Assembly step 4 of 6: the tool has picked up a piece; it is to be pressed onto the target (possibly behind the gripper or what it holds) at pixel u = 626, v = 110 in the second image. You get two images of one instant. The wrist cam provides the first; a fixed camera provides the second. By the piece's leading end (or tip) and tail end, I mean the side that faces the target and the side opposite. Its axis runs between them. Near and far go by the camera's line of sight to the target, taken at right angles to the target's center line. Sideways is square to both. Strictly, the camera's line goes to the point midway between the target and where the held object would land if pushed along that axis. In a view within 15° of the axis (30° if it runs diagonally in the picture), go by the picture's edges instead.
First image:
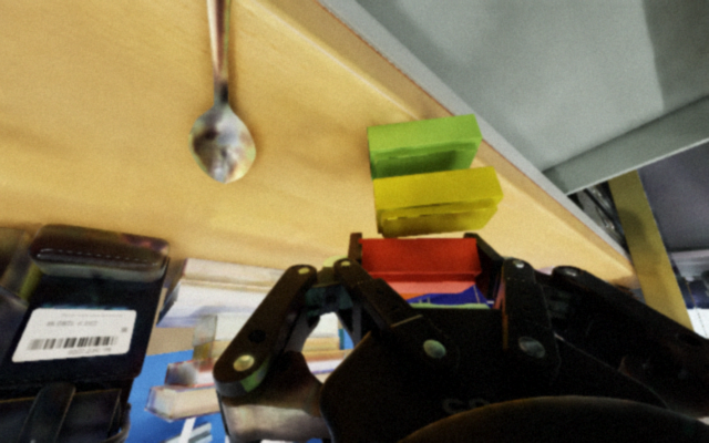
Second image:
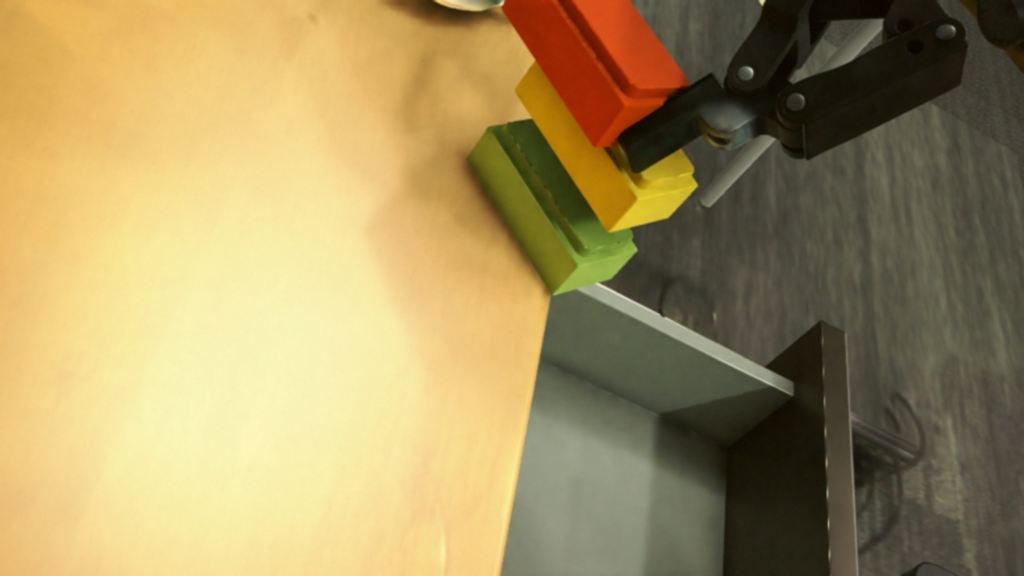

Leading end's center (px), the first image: (411, 248)
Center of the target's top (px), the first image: (436, 225)
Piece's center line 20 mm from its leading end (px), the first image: (415, 281)
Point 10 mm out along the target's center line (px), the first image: (439, 242)
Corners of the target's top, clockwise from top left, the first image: (382, 219), (500, 207), (482, 229), (382, 239)
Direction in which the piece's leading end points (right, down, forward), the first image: [0.00, -0.89, 0.45]
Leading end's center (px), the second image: (581, 75)
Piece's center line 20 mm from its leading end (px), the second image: (611, 30)
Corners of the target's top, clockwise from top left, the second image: (554, 48), (607, 43), (698, 172), (647, 183)
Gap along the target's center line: 5.9 mm
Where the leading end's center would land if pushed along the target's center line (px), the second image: (572, 87)
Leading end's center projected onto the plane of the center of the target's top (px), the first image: (410, 239)
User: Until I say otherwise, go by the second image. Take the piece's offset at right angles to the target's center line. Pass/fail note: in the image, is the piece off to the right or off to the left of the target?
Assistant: Off to the left
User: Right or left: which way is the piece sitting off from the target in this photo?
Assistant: left
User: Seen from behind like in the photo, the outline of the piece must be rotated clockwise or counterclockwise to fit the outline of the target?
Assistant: counterclockwise
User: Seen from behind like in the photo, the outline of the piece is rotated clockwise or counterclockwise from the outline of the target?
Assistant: clockwise
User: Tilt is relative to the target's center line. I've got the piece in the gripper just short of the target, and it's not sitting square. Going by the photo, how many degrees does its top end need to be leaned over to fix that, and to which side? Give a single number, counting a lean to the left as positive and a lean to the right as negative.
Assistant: -3°
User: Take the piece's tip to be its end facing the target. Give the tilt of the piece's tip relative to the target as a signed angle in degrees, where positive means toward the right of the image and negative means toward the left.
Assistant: +3°
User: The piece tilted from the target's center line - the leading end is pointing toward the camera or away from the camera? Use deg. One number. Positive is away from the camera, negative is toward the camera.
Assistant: -2
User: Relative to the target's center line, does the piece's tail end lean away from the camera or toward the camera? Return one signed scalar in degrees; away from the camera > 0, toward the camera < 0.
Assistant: 2
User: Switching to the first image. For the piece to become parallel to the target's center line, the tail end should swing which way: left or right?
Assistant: Right
